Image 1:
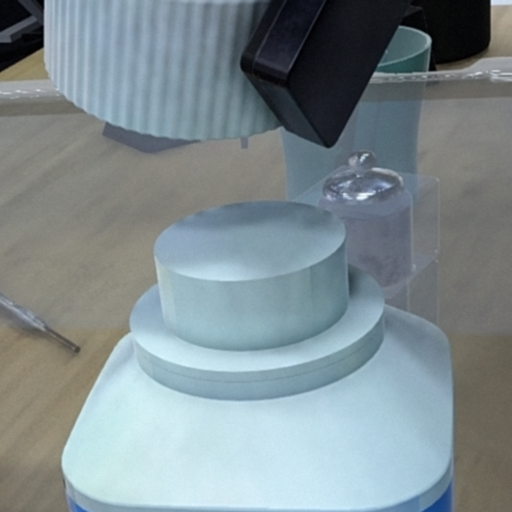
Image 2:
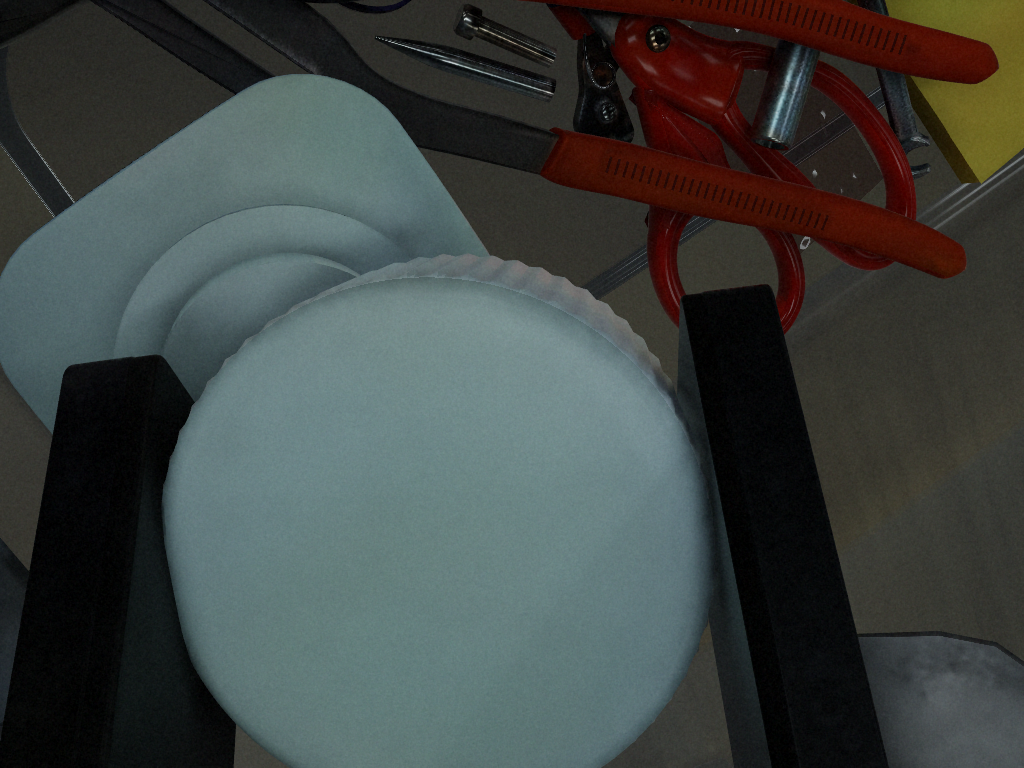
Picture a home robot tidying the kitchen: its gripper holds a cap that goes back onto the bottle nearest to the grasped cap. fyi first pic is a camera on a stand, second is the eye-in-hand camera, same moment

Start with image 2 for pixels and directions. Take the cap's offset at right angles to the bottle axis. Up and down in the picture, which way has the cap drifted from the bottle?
Down
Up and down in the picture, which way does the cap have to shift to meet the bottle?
Up
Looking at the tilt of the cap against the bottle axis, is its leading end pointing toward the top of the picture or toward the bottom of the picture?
Down
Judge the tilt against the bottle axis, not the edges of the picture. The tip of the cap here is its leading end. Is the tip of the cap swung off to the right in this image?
Yes.
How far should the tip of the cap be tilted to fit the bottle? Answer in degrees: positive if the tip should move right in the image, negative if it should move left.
-18°
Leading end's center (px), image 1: (185, 65)
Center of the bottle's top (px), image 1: (248, 237)
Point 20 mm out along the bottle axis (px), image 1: (235, 103)
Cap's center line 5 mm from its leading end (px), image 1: (187, 33)
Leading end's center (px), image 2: (463, 484)
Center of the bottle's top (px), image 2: (295, 395)
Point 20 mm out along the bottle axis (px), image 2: (306, 443)
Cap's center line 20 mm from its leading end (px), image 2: (431, 559)
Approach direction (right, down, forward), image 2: [-0.24, -0.20, 0.95]
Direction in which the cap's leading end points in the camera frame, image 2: [0.07, -0.17, 0.98]
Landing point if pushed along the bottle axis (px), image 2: (422, 425)
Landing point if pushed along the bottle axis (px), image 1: (202, 211)
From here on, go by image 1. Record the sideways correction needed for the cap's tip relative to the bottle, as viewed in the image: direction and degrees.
Right, 11°
